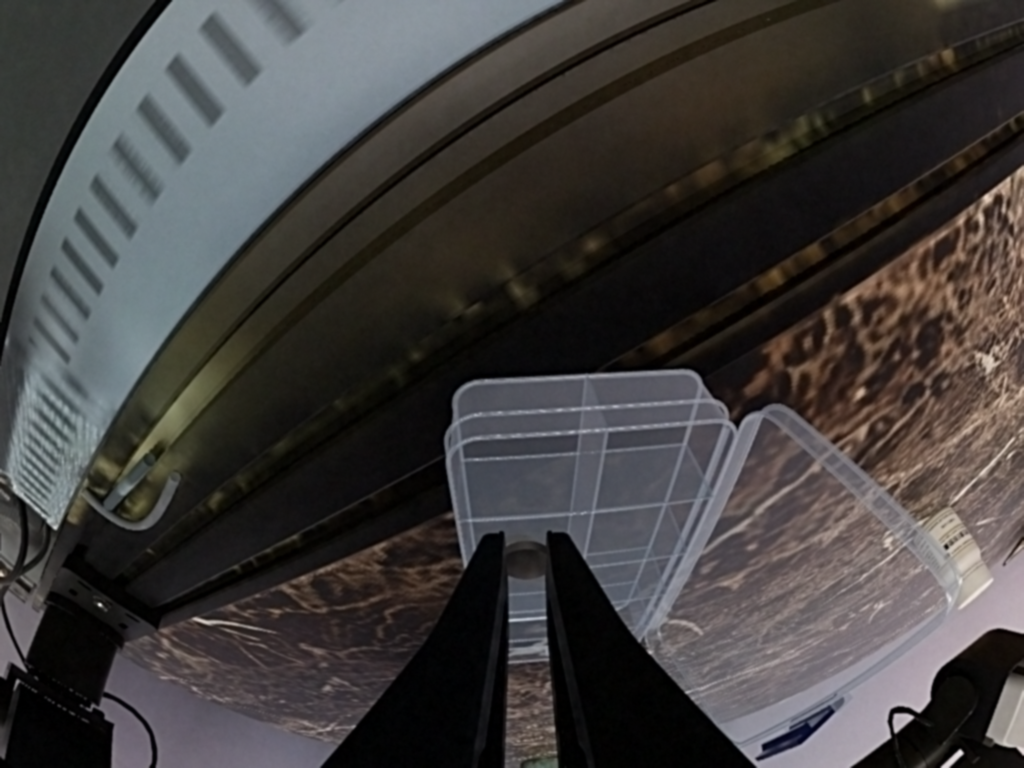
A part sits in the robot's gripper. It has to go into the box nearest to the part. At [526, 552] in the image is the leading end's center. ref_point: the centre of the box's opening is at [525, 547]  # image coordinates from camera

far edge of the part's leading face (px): [527, 567]
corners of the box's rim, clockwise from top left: [459, 521], [590, 513], [580, 567], [468, 575]
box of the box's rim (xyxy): [459, 513, 590, 575]
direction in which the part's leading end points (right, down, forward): [0.01, -0.51, 0.86]
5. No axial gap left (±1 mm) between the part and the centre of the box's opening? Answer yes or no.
no
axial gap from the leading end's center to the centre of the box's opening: 4.1 mm
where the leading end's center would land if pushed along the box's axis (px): [524, 538]
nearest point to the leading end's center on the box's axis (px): [526, 561]
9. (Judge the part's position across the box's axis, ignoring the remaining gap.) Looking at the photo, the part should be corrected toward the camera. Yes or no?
No
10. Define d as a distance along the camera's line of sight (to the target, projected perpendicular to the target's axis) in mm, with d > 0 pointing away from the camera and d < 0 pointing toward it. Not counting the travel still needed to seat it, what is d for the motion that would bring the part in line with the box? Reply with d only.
4.1
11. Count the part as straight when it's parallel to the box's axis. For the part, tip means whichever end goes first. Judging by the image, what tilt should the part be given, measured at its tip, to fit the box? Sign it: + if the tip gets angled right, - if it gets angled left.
-4°
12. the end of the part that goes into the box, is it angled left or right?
right
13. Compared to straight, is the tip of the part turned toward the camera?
No
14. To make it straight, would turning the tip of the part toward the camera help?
Yes
